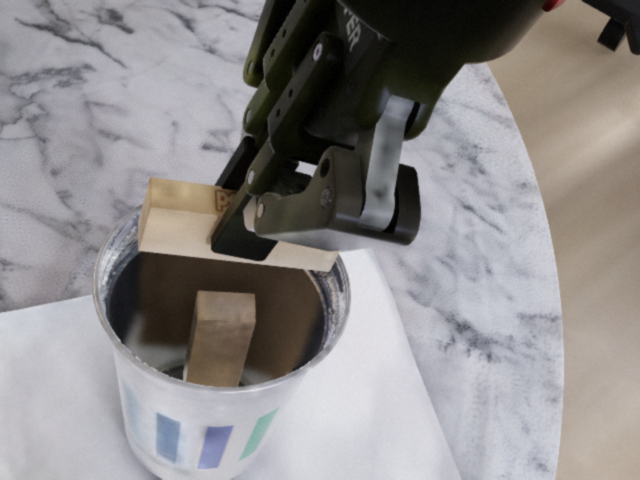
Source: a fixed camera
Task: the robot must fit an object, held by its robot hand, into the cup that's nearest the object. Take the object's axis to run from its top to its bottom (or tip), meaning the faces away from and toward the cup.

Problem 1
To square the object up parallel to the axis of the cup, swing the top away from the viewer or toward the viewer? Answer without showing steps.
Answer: Toward
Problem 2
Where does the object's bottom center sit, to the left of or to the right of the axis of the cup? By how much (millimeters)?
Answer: 0.9 mm right
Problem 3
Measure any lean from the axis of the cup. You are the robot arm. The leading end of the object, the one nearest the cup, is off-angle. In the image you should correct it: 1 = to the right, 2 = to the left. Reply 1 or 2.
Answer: 1
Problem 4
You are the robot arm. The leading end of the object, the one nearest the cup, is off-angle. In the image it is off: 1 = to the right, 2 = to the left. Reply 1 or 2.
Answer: 2
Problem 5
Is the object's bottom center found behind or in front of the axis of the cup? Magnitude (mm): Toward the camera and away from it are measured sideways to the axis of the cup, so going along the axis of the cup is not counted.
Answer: 9.5 mm behind
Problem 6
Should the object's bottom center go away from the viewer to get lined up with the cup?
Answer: No
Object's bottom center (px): (235, 247)
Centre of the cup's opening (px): (225, 282)
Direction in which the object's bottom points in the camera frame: [-0.31, 0.62, 0.73]
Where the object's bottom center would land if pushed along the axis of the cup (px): (231, 263)
